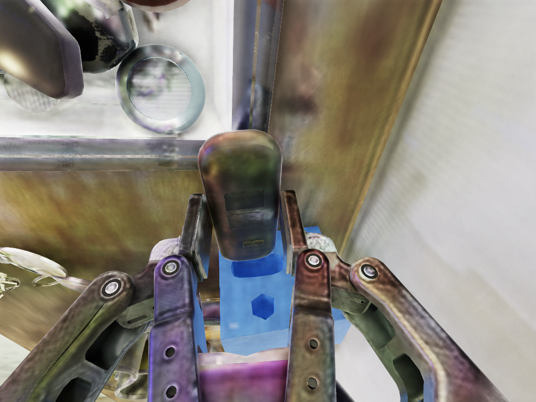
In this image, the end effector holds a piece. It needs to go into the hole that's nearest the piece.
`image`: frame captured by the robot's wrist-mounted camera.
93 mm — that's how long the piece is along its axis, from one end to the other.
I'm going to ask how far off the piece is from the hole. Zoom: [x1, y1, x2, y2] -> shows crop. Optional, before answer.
[80, 30, 380, 330]
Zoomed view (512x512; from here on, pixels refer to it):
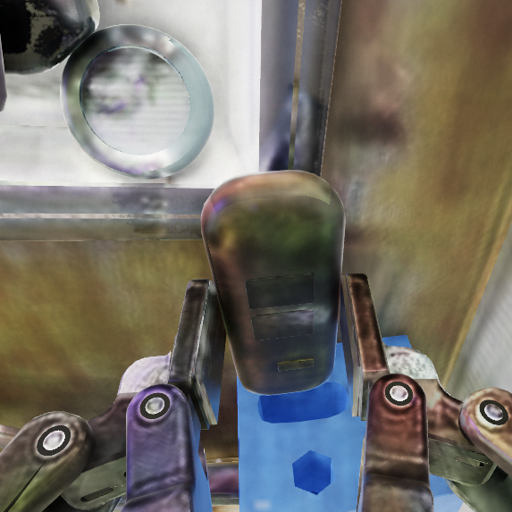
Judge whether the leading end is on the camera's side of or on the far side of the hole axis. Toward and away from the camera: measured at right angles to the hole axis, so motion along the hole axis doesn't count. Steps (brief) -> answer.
Leading end at (287, 383), hole at (303, 402)
Gap along the axis ≈ 25.4 mm
Pushed straight in, it lands at (291, 418)
Its miss has a component of 14.8 px towards the camera
Scale that way ≈ 2.02 px/mm
Offset = 14.8 / 2.02 = 7.3 mm
Final answer: camera's side
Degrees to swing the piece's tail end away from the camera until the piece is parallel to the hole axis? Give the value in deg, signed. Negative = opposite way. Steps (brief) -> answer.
If it were straight, the piece would be seen about 36° from end-on
It's seen about 29° from end-on
Its tail end leans 36 - 29 = 7° towards the camera, so its leading end points away from the camera
Final answer: 7
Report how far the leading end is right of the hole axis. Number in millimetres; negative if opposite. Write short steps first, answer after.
Leading end at (287, 383), hole at (303, 402)
Gap along the axis ≈ 25.4 mm
Pushed straight in, it lands at (291, 418)
Its miss has a component of 13.5 px left
Scale that way ≈ 2.31 px/mm
Offset = 13.5 / 2.31 = 5.8 mm
Final answer: -5.8
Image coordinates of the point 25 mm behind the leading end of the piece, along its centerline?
(284, 347)
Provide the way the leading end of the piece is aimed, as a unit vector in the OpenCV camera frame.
[-0.01, 0.66, 0.75]
